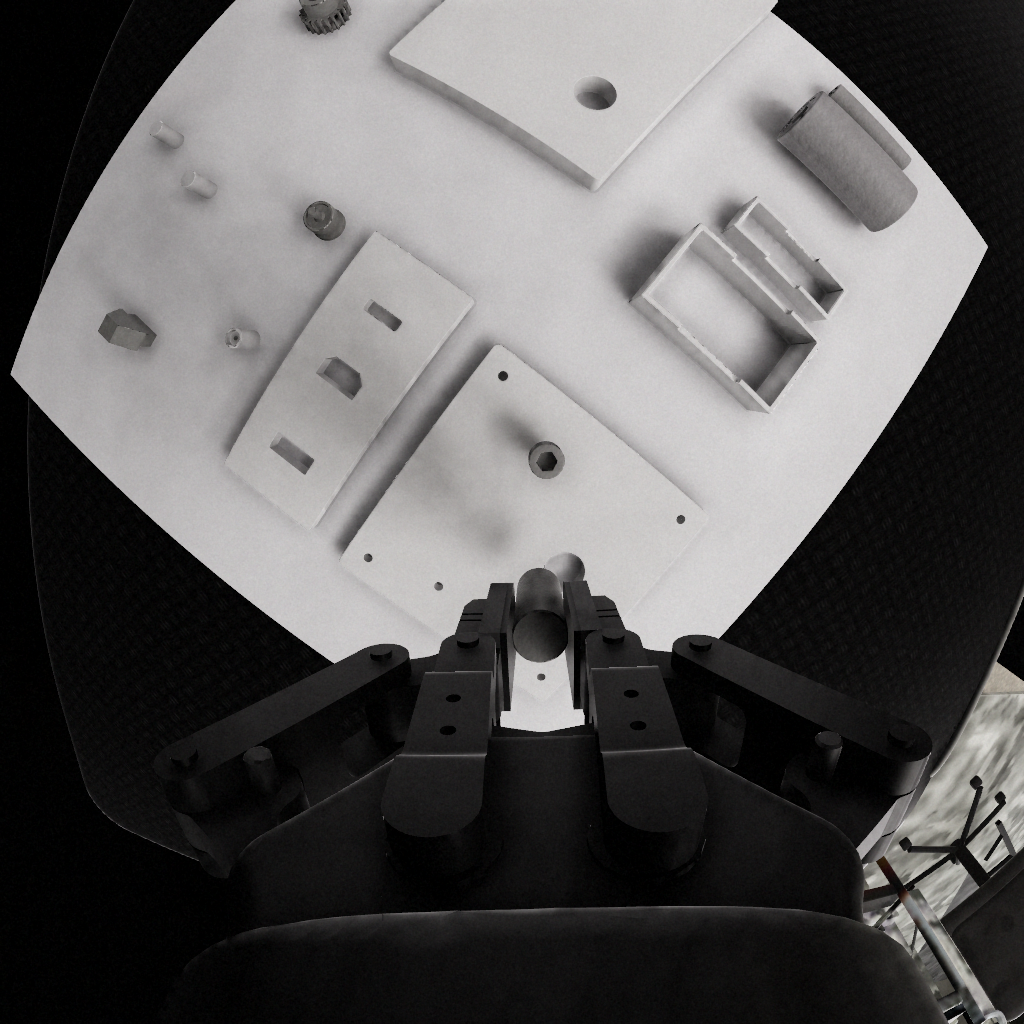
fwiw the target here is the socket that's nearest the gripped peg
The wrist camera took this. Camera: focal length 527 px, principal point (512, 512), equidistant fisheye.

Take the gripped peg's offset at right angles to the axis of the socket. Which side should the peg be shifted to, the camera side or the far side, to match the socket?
The far side, 4.3 mm.

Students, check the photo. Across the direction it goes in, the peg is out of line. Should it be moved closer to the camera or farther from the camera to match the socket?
Farther

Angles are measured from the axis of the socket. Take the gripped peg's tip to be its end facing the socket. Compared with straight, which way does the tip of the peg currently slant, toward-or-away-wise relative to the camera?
Away from the camera

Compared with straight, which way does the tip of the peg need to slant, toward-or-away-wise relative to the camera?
Toward the camera

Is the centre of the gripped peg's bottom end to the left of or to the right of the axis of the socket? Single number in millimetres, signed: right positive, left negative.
-10.5

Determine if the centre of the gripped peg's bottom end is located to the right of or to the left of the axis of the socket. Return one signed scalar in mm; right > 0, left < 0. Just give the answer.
-10.5
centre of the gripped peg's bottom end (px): (538, 588)
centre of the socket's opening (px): (564, 572)
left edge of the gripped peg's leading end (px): (517, 592)
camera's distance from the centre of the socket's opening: 21.2 cm
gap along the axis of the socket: 21.6 mm
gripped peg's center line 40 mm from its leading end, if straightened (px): (545, 641)
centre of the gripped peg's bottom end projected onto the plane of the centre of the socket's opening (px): (536, 567)
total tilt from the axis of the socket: 7°
